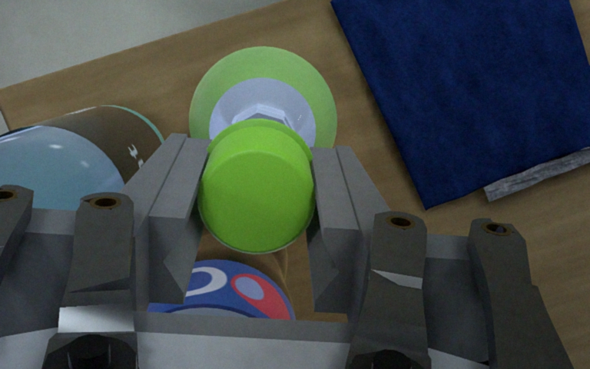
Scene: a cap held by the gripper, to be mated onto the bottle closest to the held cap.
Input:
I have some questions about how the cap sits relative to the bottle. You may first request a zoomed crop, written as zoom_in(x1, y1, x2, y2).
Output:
zoom_in(150, 30, 370, 250)
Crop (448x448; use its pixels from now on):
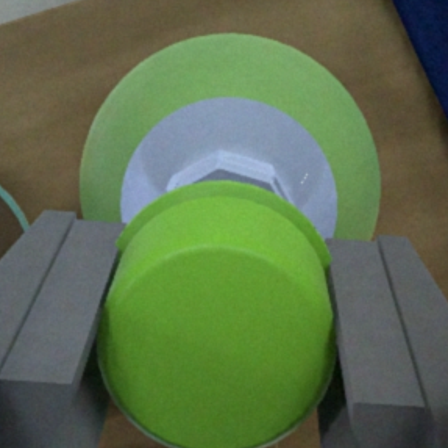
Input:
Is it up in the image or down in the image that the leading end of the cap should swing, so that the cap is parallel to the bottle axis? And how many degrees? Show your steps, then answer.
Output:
Leading end at x=221, y=294
20 mm back along its center line: x=217, y=345
If it were straight, that would be at x=218, y=327
The difference has a component of 18.5 px down in the image
At about 7.77 px/mm, that's 18.5 / 7.77 = 2.4 mm
Its rear end leans asin(2.4 / 20) = 7° that way, so its leading end points up in the image
Final answer: Down, 7 degrees
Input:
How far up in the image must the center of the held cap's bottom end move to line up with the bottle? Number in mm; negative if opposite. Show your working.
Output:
Leading end at x=221, y=294, bottle at x=227, y=236
Gap along the axis ≈ 42.4 mm
Pushed straight on, it lands at x=225, y=245
Its miss has a component of 9.2 px down in the image
Scale that way ≈ 5.62 px/mm
Offset = 9.2 / 5.62 = 1.6 mm
Final answer: +1.6
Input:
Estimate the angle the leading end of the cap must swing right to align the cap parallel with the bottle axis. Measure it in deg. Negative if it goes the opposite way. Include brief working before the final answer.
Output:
Leading end at x=221, y=294
20 mm back along its center line: x=217, y=345
If it were straight, that would be at x=218, y=327
The difference has a component of 1.5 px left
At about 7.99 px/mm, that's 1.5 / 7.99 = 0.2 mm
Its rear end leans asin(0.2 / 20) = 1° that way, so its leading end points right
Final answer: -1
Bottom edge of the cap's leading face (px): x=223, y=401
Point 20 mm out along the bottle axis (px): x=225, y=255
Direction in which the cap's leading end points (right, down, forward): [-0.03, -0.34, 0.94]
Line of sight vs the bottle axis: 9 degrees
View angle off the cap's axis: 19 degrees
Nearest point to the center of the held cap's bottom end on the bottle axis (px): x=223, y=283
